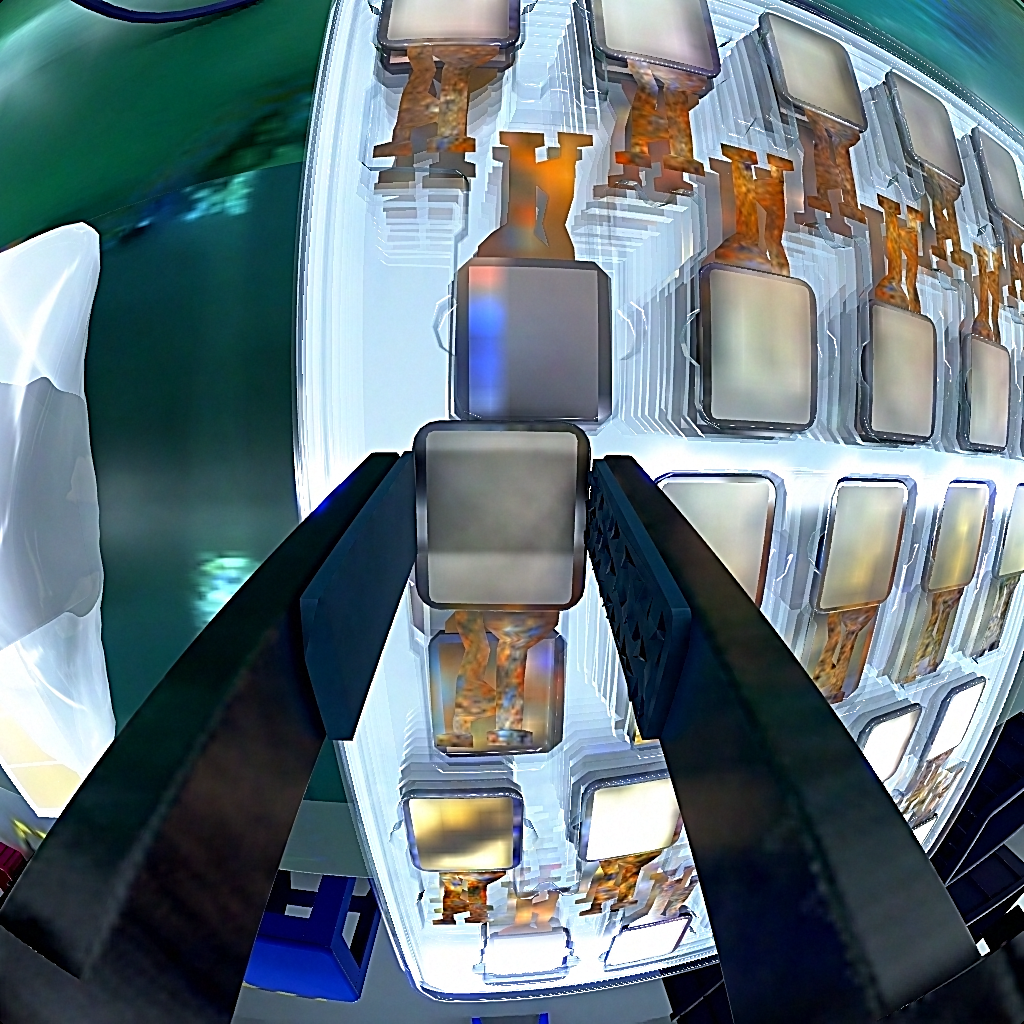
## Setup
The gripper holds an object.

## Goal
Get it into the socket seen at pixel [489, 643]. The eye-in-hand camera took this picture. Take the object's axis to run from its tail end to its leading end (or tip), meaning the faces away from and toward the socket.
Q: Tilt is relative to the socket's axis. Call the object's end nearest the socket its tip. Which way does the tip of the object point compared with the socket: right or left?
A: Right
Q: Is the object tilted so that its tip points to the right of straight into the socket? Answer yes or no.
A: yes
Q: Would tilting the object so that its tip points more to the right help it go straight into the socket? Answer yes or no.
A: no
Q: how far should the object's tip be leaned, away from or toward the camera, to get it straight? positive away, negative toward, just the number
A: -2°
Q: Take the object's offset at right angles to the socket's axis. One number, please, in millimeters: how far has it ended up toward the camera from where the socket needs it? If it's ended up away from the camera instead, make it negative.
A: +28.7 mm
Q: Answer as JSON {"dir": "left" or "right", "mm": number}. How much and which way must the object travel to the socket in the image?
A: {"dir": "left", "mm": 6.0}
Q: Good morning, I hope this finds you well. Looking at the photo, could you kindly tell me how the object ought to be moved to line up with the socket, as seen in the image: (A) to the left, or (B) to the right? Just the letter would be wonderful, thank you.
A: A
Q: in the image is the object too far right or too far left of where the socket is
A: too far right
